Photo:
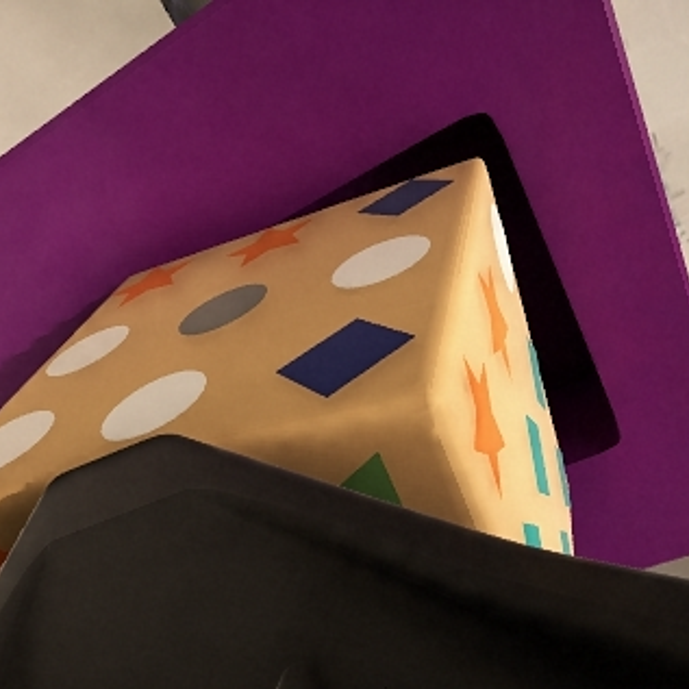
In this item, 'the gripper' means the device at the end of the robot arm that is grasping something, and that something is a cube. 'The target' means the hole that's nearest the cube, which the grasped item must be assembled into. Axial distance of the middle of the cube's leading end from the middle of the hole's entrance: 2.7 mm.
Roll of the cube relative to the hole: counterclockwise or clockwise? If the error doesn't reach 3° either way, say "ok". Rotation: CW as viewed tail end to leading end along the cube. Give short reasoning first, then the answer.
Across its leading end, its midline runs from (215, 421) to (531, 342)
Matched to the hole, that would run from (227, 438) to (523, 318)
So it's rolled about 8° clockwise
=> clockwise

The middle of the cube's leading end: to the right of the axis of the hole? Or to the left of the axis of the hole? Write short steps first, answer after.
Leading end at (361, 384), hole at (393, 377)
Gap along the axis ≈ 2.7 mm
Pushed straight in, it lands at (362, 376)
Its miss has a component of 30.6 px left
Scale that way ≈ 5.93 px/mm
Offset = 30.6 / 5.93 = 5.2 mm
=> left

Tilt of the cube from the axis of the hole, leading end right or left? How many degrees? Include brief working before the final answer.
Leading end at (361, 384)
20 mm back along its center line: (338, 458)
If it were straight, that would be at (349, 457)
The difference has a component of 11.1 px left
At about 6.85 px/mm, that's 11.1 / 6.85 = 1.6 mm
Its tail end leans asin(1.6 / 20) = 5° that way, so its leading end points right
=> right, 5°
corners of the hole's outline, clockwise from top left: (135, 303), (489, 101), (626, 444), (333, 550)
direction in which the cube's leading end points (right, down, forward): [0.14, -0.67, 0.72]
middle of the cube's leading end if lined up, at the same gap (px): (392, 386)
